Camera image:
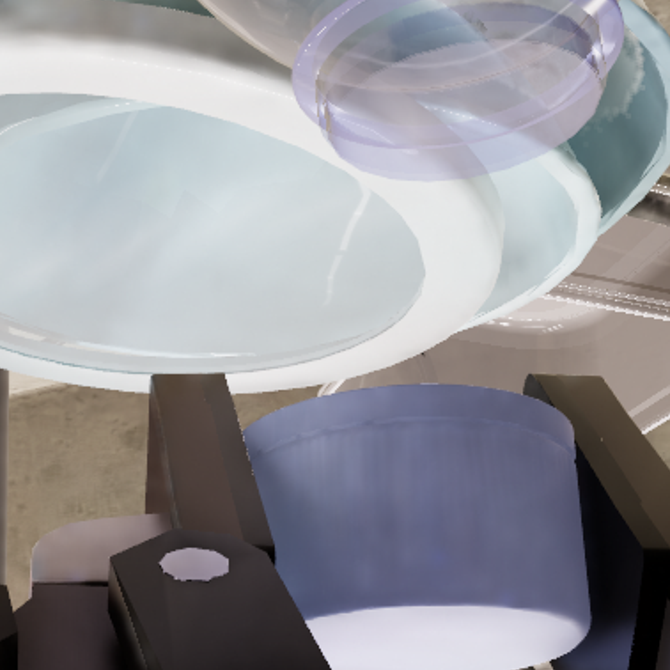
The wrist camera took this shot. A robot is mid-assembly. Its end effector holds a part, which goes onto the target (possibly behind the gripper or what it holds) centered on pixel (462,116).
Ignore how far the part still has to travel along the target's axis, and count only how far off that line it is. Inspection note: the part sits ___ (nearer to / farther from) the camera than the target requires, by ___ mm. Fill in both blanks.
Farther from, 4 mm
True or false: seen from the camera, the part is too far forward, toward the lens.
False
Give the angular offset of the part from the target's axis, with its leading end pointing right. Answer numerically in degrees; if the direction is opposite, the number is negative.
3
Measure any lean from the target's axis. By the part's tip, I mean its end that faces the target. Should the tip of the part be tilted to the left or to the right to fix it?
The tip should be tilted to the left.
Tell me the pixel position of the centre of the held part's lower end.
[399, 444]
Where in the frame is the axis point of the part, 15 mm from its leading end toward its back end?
[412, 607]
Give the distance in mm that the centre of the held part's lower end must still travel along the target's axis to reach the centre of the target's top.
30 mm
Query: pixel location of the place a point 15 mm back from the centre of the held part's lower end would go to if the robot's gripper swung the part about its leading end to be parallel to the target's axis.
[421, 606]
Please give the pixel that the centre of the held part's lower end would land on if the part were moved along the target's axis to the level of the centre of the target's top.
[359, 157]
